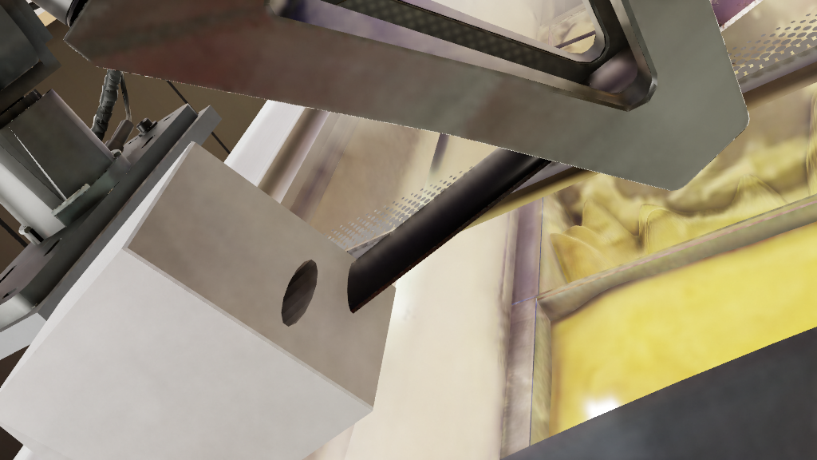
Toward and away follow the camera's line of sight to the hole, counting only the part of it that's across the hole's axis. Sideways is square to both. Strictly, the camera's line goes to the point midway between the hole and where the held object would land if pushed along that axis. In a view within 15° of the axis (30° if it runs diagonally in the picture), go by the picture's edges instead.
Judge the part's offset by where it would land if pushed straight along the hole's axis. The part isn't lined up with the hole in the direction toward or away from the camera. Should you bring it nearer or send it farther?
Farther

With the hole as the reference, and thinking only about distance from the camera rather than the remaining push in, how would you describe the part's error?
Closer to the camera than the target

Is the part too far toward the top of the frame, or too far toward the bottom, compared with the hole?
Too far toward the bottom

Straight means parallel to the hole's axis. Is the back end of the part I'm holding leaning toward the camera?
No.
